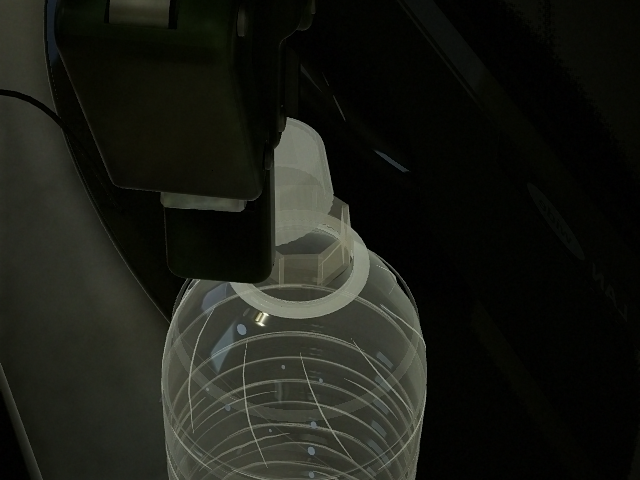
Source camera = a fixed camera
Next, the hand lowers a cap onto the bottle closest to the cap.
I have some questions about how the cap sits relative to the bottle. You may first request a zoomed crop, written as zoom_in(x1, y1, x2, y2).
zoom_in(130, 80, 400, 350)
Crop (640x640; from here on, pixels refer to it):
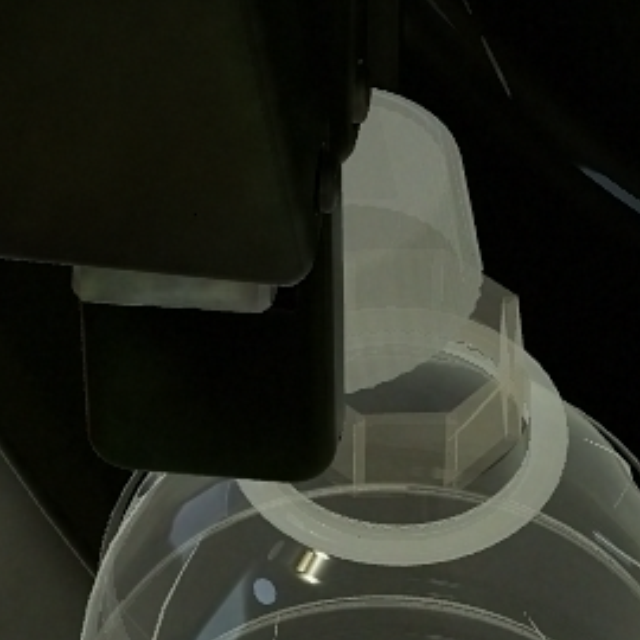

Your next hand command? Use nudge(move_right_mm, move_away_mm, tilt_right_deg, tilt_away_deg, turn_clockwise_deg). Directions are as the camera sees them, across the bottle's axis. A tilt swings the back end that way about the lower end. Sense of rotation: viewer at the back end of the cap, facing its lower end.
nudge(7.1, -0.1, 9, -6, 0)
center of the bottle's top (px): (400, 334)
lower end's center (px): (323, 293)
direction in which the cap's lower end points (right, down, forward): [0.13, 0.75, 0.65]
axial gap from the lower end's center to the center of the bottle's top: 5 mm
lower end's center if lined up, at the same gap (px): (401, 295)
